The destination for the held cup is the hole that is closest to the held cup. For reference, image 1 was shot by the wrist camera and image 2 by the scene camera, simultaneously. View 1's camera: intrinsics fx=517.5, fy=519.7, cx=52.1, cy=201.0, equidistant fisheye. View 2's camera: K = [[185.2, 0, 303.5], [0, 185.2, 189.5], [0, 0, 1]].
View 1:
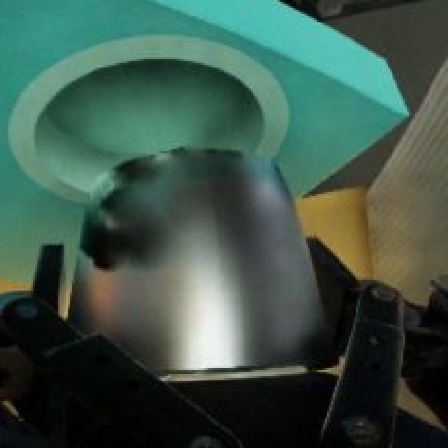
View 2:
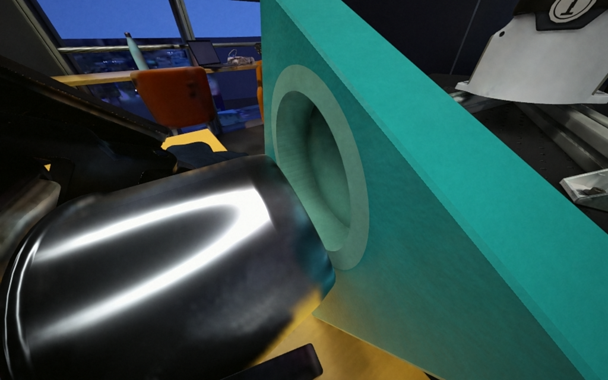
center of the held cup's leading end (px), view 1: (186, 181)
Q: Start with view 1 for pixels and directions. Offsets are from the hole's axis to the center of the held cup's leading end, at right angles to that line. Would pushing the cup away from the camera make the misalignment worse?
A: Yes
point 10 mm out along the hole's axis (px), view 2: (281, 183)
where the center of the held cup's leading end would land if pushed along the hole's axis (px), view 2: (314, 209)
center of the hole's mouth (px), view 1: (150, 141)
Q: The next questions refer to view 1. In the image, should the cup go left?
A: Yes
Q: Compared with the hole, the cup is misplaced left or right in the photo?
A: Right
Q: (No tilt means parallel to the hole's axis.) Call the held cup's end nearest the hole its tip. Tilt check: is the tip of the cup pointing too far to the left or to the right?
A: right
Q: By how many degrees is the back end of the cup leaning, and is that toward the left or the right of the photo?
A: 2°, toward the left.
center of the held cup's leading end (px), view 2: (299, 215)
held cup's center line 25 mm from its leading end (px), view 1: (192, 265)
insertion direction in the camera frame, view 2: [0.90, -0.29, 0.33]
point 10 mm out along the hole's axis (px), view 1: (153, 170)
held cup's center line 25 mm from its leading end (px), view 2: (243, 246)
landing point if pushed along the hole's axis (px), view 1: (184, 161)
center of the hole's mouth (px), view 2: (302, 176)
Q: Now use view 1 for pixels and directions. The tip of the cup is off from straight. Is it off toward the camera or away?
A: toward
